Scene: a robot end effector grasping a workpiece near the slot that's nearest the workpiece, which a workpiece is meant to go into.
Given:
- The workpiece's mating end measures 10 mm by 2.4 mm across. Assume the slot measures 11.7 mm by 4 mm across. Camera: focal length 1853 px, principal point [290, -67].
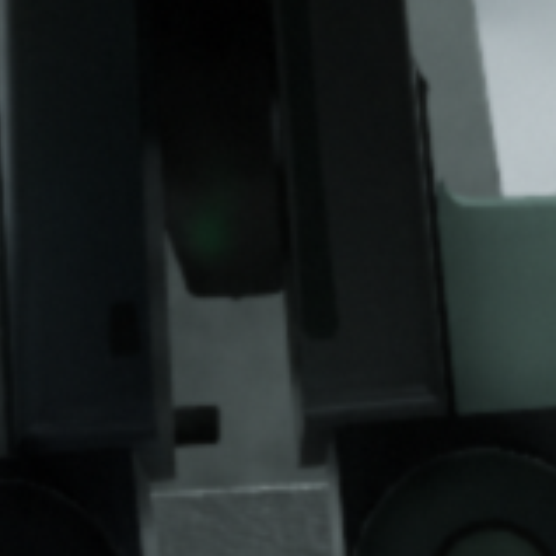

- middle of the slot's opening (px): [154, 428]
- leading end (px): [236, 288]
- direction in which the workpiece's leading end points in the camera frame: [0.02, 0.51, 0.86]
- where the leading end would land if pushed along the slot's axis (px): [252, 416]
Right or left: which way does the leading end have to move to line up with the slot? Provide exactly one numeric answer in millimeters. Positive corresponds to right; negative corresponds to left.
-9
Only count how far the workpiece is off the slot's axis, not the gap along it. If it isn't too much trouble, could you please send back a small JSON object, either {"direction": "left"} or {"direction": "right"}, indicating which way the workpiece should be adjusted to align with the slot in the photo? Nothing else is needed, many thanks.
{"direction": "left"}
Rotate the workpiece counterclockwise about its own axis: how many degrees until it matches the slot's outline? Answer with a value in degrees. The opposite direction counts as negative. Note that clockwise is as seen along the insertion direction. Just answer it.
1
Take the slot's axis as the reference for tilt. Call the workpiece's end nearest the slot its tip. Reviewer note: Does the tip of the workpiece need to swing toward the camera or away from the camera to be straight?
The tip needs to swing 15° toward the camera.
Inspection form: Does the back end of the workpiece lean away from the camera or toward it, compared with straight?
The back end leans 15° toward the camera.
